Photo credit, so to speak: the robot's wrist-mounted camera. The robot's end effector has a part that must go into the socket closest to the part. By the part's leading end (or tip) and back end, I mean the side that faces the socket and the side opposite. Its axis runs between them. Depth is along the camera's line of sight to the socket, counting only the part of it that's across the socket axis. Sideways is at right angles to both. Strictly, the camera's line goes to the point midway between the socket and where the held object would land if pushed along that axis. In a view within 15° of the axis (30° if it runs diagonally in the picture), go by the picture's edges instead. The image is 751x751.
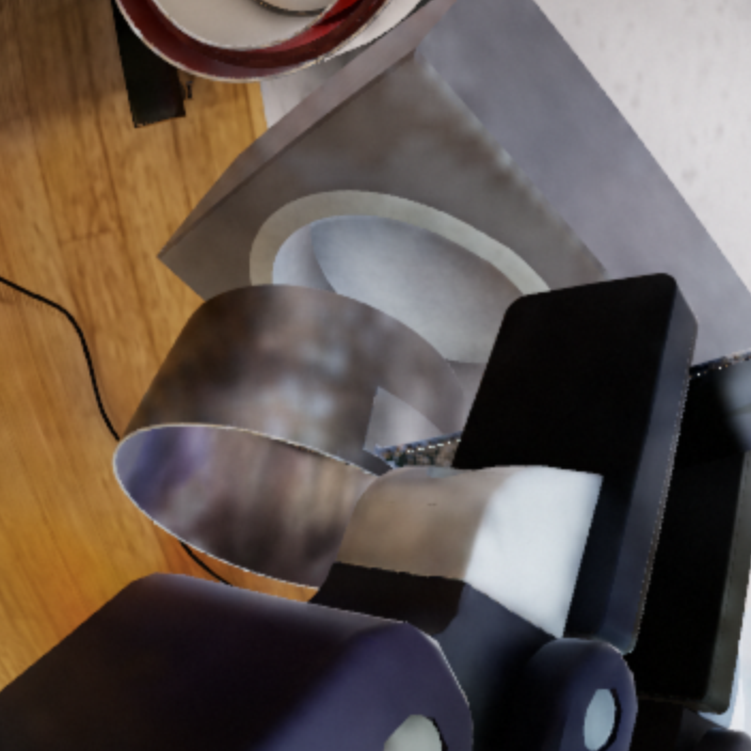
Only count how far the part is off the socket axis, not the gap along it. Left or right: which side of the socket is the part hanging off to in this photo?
left
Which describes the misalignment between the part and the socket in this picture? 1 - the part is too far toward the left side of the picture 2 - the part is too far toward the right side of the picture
1
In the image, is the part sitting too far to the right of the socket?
No
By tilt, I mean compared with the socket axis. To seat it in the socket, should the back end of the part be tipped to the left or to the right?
left
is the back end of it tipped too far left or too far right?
right
